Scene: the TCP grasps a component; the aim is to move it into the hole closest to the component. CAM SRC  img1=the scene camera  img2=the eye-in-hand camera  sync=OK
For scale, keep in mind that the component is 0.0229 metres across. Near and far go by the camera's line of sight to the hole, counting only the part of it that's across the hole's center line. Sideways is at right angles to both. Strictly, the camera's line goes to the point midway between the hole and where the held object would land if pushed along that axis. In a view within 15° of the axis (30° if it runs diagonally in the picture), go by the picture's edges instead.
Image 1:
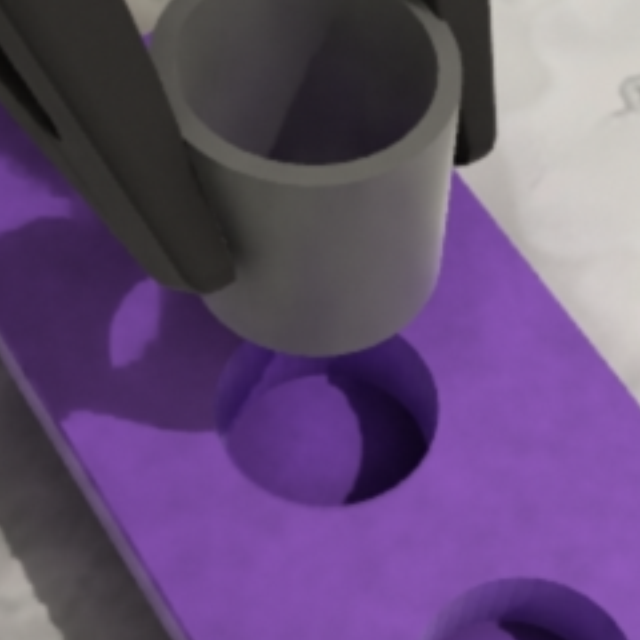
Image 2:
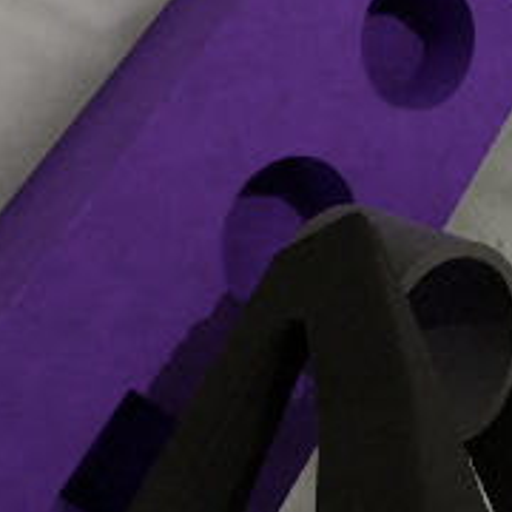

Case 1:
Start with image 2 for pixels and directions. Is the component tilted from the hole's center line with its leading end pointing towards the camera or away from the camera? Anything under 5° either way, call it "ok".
ok
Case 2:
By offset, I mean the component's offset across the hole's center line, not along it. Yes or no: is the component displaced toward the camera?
Yes
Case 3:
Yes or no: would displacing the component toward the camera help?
No
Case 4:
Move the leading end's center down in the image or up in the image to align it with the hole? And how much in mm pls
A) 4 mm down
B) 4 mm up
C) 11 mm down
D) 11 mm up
B
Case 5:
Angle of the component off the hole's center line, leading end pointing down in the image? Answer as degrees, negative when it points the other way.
0
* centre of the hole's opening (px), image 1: (328, 405)
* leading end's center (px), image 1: (316, 248)
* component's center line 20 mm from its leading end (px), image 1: (310, 98)
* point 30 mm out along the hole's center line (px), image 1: (326, 239)
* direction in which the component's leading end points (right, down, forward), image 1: [-0.16, 0.43, 0.89]
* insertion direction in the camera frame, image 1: [-0.17, 0.43, 0.89]
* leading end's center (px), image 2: (343, 292)
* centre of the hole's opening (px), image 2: (291, 235)
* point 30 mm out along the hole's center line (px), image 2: (407, 281)
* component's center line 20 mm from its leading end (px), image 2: (434, 333)
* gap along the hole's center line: 22 mm
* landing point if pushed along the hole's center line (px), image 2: (265, 257)
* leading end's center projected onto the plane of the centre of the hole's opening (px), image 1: (319, 364)
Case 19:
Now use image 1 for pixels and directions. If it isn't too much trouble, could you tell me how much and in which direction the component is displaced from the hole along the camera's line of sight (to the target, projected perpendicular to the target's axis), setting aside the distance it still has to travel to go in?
5 mm away from the camera
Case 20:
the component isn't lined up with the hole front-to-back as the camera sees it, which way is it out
back, away from the camera
